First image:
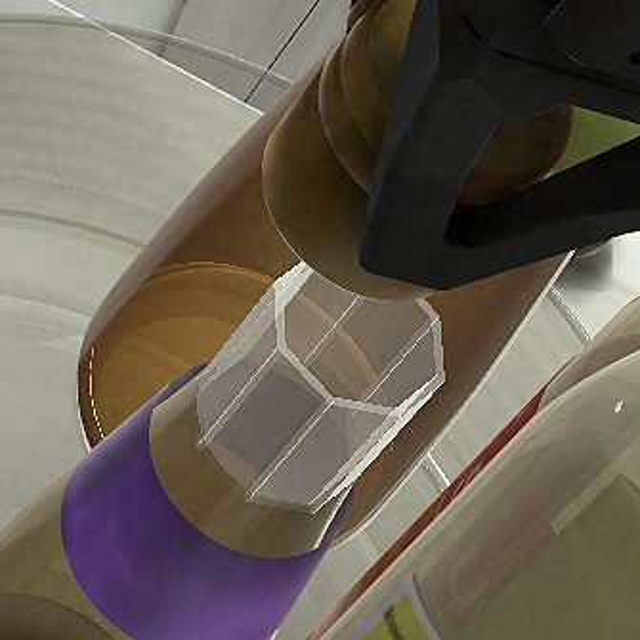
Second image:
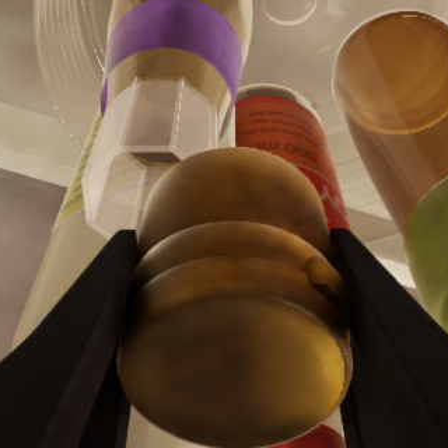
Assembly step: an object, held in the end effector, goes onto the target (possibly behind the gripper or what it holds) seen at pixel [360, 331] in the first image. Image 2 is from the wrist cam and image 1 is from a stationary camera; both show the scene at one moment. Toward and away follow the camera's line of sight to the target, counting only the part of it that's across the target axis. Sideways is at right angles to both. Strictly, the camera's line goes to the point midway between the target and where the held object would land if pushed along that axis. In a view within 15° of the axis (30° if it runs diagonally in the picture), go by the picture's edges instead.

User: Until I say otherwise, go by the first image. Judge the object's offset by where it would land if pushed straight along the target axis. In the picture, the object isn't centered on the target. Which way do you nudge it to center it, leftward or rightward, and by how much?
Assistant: Rightward, 11.2 mm
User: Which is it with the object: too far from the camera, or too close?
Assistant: Too far from the camera, 12.9 mm.
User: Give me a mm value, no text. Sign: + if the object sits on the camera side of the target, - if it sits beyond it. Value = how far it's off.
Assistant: -12.9
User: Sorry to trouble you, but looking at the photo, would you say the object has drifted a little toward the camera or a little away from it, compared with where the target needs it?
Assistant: away
